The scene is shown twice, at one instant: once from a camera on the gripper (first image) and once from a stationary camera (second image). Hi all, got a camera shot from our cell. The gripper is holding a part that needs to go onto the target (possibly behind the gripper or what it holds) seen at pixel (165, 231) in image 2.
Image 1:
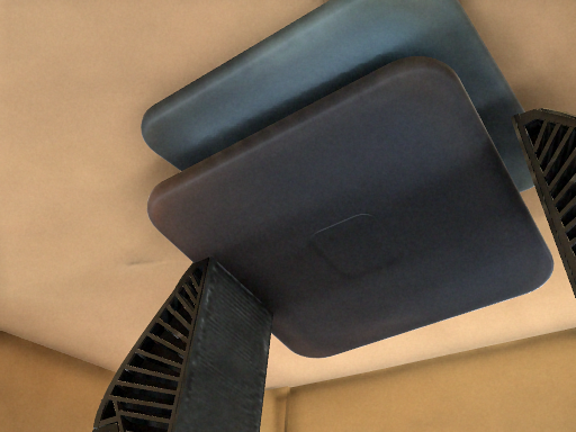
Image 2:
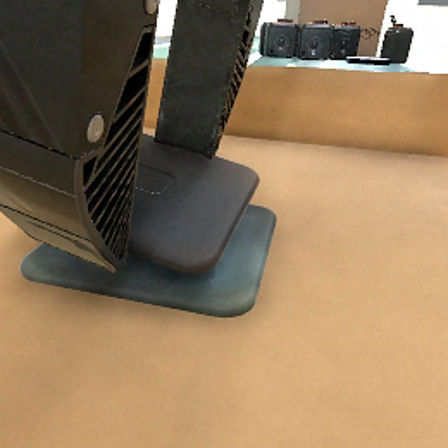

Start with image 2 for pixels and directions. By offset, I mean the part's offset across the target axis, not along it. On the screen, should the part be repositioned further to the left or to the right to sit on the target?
It should be repositioned further to the right.
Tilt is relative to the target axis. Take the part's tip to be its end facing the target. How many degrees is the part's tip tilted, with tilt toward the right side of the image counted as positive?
-8°
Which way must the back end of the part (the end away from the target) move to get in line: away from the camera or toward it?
Away from the camera
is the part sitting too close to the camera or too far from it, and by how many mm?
too far from the camera, 9.6 mm
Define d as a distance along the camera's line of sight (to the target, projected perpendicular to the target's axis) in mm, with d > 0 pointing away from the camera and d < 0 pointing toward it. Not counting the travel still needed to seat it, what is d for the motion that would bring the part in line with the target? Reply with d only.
-9.6
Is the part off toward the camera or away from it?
away
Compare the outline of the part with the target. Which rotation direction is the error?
Clockwise
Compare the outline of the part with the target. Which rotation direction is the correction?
Counterclockwise
